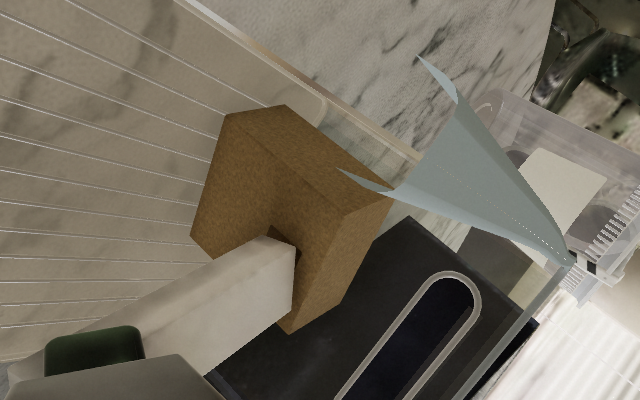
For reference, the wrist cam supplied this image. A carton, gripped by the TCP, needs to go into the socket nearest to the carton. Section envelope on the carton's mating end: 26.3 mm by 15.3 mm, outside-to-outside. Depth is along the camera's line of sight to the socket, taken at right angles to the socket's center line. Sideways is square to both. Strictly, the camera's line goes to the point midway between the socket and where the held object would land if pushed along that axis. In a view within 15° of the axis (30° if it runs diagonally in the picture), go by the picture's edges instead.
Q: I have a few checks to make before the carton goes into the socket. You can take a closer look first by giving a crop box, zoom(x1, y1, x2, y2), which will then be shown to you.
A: zoom(110, 120, 390, 400)
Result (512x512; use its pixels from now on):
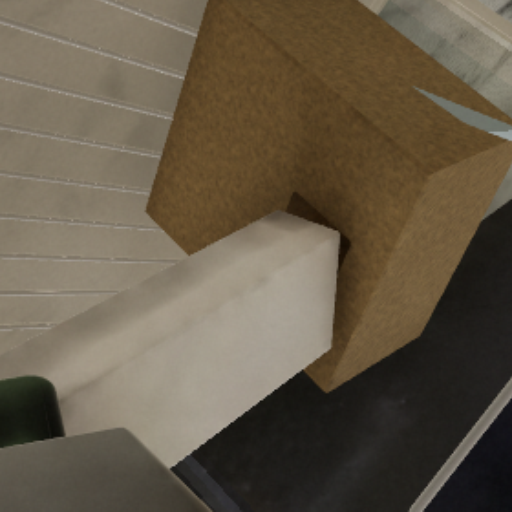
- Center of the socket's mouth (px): [301, 265]
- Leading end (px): [305, 278]
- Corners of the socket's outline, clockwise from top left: [294, 189], [352, 242], [308, 339], [255, 287]
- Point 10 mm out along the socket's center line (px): [266, 282]
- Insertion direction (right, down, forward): [0.62, -0.24, 0.74]
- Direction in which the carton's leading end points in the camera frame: [0.52, -0.27, 0.81]
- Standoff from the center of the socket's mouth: 2.8 mm
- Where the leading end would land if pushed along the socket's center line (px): [315, 273]
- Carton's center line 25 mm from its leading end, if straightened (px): [211, 324]
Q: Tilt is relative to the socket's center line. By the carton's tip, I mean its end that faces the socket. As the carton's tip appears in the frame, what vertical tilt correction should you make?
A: Tip tilted down
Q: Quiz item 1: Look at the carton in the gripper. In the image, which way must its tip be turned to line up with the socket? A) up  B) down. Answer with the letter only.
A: B
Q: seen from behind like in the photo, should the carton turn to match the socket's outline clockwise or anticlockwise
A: clockwise
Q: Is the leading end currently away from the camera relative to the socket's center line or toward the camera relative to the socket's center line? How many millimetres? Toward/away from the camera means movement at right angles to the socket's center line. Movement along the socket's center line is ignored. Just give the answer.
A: 2.7 mm toward
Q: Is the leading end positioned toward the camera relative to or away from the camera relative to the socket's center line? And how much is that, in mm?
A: 2.7 mm toward
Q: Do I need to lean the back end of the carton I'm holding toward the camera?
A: No.
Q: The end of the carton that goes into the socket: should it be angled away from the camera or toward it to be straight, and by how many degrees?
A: Toward the camera, 6°
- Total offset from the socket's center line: 3.8 mm
